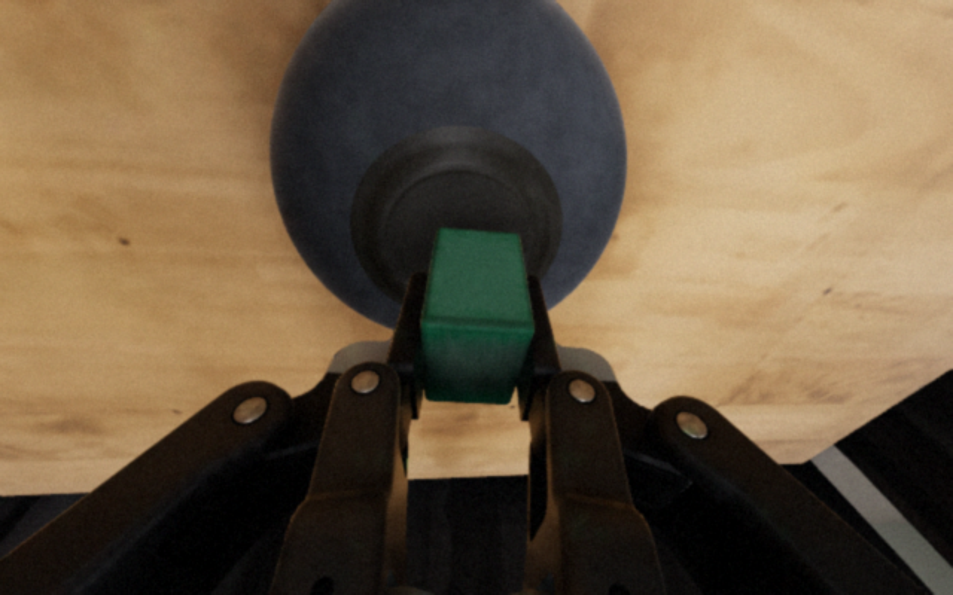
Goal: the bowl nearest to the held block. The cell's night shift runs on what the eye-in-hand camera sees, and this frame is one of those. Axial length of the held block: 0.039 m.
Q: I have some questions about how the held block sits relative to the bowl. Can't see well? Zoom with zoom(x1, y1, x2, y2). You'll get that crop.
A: zoom(280, 80, 640, 440)
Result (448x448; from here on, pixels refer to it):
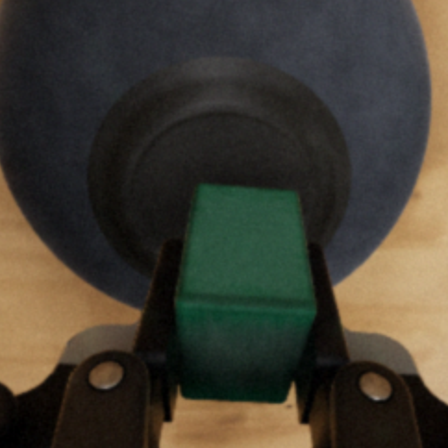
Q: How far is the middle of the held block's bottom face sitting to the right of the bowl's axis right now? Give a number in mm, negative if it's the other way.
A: 4.1
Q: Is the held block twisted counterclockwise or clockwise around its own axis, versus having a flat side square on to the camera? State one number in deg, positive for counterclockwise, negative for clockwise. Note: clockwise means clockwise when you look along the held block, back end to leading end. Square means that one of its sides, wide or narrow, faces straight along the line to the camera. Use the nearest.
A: -4
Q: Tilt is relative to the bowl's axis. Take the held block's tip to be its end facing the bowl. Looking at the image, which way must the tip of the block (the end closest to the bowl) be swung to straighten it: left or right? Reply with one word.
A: left
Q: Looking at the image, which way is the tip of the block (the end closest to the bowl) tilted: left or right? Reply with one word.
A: right
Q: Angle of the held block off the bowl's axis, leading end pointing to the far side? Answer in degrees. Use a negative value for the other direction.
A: -6
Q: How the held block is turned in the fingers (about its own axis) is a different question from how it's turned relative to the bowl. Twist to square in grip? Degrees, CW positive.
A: -2°
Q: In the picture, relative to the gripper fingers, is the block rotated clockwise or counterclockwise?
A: It's rotated clockwise.
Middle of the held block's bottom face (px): (241, 239)
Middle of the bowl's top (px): (223, 205)
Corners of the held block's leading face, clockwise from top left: (194, 179), (299, 187), (278, 286), (194, 281)
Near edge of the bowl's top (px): (209, 88)
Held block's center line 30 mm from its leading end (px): (239, 327)
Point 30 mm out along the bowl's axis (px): (228, 265)
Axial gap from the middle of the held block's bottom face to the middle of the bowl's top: 16.3 mm
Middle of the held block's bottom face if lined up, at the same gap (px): (225, 234)
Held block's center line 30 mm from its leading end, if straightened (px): (252, 317)
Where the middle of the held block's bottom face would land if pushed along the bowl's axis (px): (237, 210)
